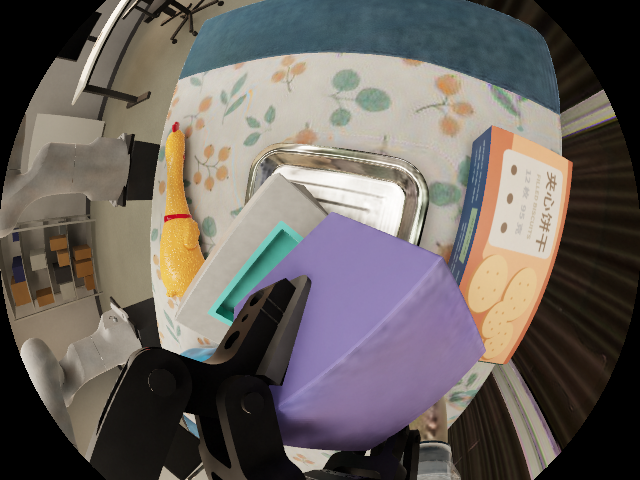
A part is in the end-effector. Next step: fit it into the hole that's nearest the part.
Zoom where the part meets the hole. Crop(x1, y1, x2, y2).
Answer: crop(140, 130, 450, 440)
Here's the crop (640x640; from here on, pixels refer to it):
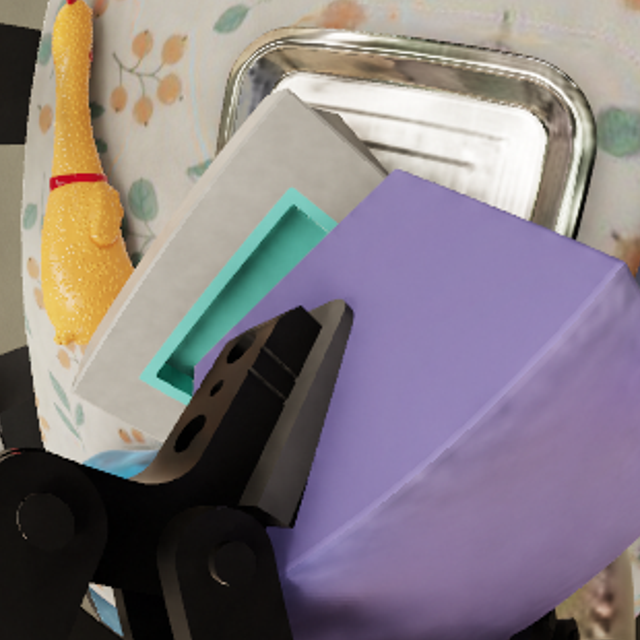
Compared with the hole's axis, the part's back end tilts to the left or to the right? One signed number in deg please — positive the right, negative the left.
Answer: -5
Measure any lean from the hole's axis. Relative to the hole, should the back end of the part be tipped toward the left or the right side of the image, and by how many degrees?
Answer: Toward the right side, 5 degrees
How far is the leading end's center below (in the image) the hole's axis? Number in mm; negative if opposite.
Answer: -13.8
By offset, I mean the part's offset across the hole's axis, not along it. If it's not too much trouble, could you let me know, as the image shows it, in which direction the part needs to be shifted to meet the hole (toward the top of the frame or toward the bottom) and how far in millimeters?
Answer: Toward the bottom of the frame, 13.8 mm
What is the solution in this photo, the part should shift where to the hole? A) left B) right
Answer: A
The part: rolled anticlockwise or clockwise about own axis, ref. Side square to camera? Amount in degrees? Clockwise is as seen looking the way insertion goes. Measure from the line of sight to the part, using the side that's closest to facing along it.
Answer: anticlockwise, 15°
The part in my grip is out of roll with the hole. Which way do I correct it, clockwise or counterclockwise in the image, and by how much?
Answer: Counterclockwise, by 4°.
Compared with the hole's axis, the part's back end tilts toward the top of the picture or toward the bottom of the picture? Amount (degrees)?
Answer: down, 3°
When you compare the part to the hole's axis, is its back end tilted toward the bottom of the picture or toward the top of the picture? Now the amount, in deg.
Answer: down, 3°
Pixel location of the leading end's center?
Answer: x=386, y=349
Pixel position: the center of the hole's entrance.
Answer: x=306, y=349
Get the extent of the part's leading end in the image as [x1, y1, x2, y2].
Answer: [193, 157, 538, 478]
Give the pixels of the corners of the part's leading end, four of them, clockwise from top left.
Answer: x=388, y=157, x=538, y=325, x=384, y=478, x=193, y=365
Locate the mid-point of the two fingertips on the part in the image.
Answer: x=426, y=404
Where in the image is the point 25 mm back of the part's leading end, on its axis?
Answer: x=423, y=403
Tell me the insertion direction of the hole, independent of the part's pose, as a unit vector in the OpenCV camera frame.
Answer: [-0.38, -0.20, 0.90]
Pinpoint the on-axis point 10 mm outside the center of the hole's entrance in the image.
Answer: x=315, y=363
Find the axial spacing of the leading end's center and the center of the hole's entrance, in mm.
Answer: 33.1 mm
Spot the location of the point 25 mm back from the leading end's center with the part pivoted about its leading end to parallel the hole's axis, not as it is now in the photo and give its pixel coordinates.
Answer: x=433, y=396
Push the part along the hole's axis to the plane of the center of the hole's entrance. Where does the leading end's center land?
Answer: x=344, y=305
